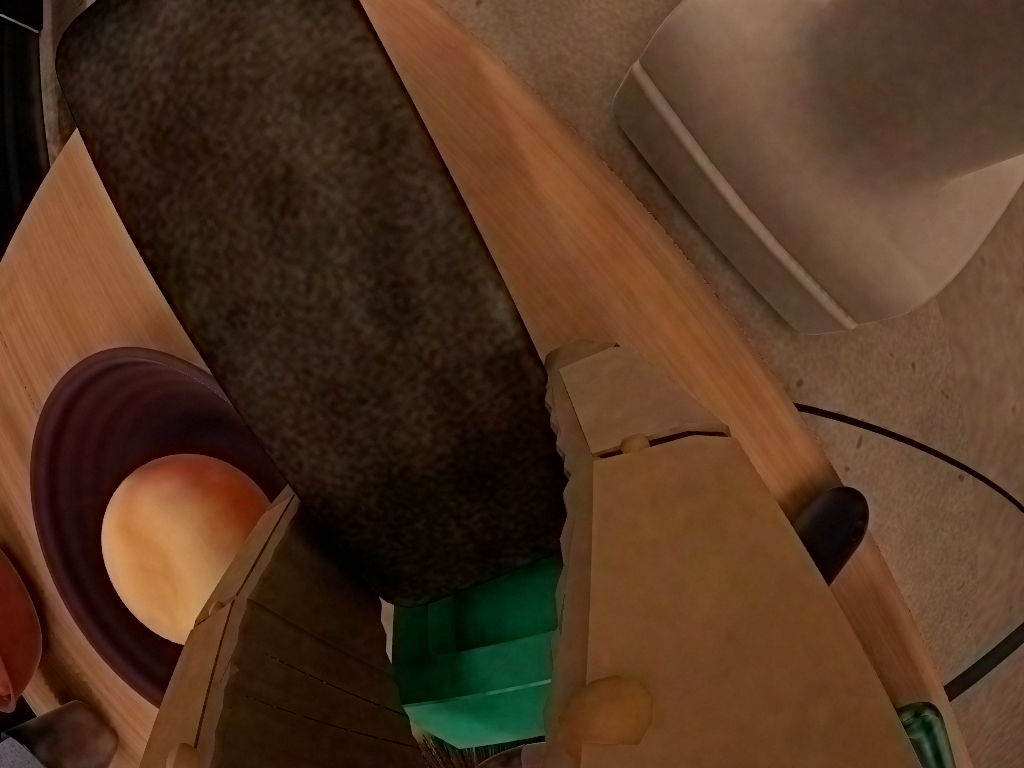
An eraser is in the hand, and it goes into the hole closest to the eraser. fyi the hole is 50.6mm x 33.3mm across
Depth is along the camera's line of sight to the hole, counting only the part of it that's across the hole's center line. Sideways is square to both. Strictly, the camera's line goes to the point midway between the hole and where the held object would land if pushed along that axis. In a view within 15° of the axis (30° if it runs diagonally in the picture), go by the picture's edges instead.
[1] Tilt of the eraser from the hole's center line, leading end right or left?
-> Right

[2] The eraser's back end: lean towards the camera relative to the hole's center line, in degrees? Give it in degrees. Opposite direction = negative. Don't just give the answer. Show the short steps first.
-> Leading end at [493, 530]
50 mm back along its center line: [376, 340]
If it were straight, that would be at [393, 350]
The difference has a component of 21.2 px farther from the camera
At about 2.43 px/mm, that's 21.2 / 2.43 = 8.7 mm
Its back end leans asin(8.7 / 50) = 10° that way, so its leading end points closer to the camera
Answer: -10

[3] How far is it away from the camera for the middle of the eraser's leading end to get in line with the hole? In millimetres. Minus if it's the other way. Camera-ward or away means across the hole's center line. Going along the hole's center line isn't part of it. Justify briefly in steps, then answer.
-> Leading end at [493, 530], hole at [521, 577]
Gap along the axis ≈ 19.0 mm
Pushed straight in, it lands at [518, 573]
Its miss has a component of 4.9 px farther from the camera
Scale that way ≈ 3.23 px/mm
Offset = 4.9 / 3.23 = 1.5 mm
Answer: -1.5

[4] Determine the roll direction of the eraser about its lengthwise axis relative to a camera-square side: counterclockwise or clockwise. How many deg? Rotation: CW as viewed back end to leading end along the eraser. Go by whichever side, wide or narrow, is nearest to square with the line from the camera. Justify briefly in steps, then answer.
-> Across its leading end, its midline runs from [410, 564] to [581, 491]
Square to the camera, that would run from [412, 580] to [572, 479]
So it's rolled about 15° clockwise
Answer: Clockwise, 15 degrees

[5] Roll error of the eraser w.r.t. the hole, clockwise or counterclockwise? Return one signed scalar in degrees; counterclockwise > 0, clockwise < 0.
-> 6

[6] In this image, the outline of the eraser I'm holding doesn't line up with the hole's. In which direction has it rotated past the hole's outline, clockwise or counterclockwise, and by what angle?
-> Counterclockwise, 6°.

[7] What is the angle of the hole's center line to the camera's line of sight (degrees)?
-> 35 degrees

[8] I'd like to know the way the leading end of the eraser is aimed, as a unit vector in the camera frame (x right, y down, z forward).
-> [0.40, 0.81, 0.43]
